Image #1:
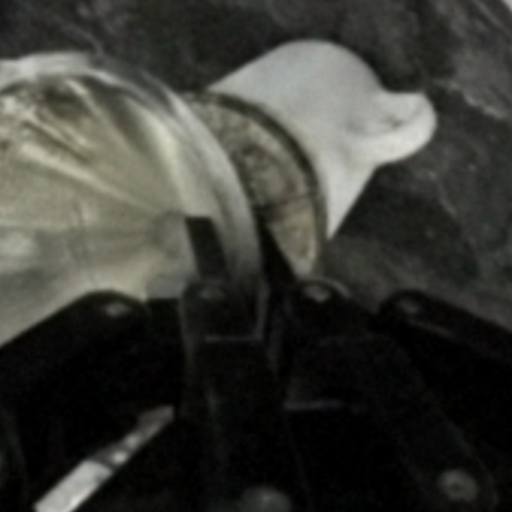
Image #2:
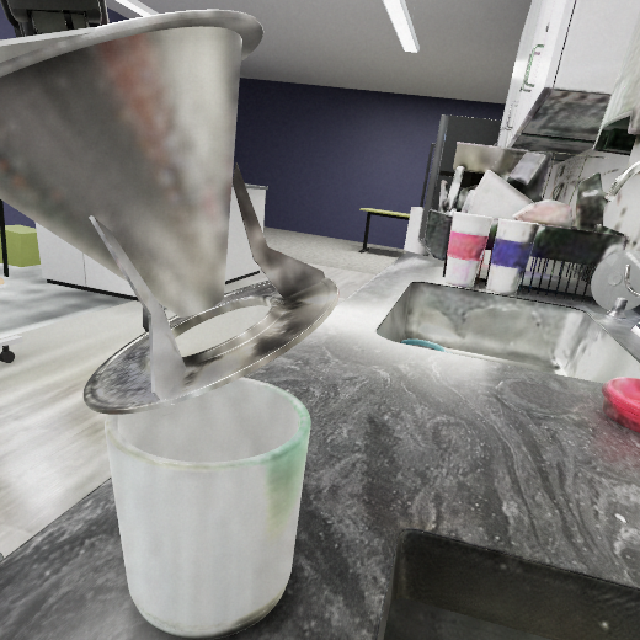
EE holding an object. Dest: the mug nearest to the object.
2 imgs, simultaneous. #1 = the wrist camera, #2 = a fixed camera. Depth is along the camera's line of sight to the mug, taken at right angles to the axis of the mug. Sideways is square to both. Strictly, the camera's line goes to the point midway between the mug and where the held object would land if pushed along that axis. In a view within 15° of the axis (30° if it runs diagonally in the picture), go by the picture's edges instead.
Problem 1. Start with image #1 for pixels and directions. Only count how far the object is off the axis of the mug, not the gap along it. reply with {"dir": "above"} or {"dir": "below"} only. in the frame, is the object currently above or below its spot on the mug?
{"dir": "above"}
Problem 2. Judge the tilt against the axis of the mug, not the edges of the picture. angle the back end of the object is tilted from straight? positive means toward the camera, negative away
+24°
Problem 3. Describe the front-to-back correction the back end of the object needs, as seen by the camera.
Leaning away from the camera
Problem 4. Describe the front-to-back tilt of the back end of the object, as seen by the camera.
Leaning toward the camera
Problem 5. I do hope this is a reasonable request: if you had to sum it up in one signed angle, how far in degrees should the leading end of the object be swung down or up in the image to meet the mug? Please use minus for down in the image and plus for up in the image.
+11°
